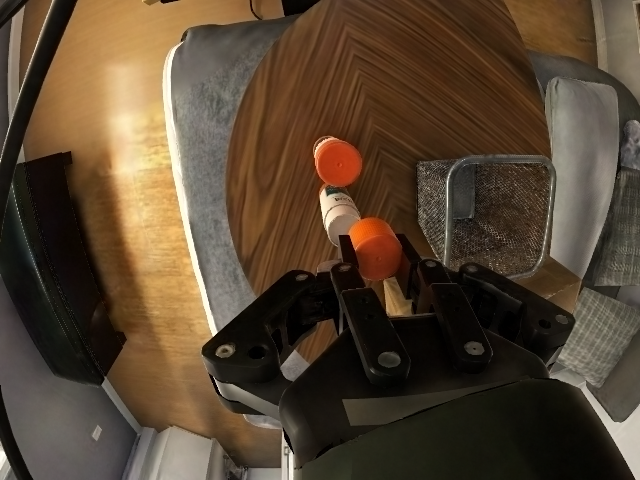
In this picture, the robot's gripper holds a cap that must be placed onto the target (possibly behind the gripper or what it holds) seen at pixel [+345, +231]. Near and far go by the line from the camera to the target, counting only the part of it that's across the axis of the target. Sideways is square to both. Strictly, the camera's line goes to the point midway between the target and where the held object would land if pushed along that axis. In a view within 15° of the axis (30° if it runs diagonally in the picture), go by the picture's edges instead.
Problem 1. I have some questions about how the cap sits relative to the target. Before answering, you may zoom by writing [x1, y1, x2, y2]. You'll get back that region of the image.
[300, 180, 430, 310]
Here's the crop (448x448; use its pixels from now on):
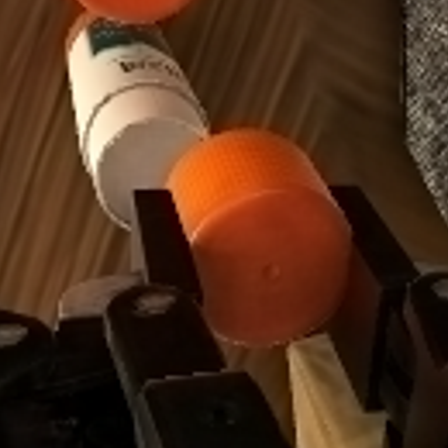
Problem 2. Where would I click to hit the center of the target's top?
(158, 177)
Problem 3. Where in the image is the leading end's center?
(241, 205)
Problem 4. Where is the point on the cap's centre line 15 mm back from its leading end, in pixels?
(258, 243)
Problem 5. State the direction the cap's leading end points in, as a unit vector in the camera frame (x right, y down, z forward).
[-0.02, -0.41, 0.91]
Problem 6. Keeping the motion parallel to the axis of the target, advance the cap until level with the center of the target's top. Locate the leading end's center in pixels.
(220, 165)
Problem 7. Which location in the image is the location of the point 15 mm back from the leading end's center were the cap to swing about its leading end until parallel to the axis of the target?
(260, 241)
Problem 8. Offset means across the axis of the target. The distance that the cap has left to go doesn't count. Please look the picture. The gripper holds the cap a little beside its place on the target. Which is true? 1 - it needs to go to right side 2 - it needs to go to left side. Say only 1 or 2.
2
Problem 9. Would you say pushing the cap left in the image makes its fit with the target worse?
No
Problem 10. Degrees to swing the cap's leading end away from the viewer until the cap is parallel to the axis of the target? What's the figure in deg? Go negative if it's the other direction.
+1
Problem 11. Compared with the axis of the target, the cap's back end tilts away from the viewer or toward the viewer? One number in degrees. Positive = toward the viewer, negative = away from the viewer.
-1
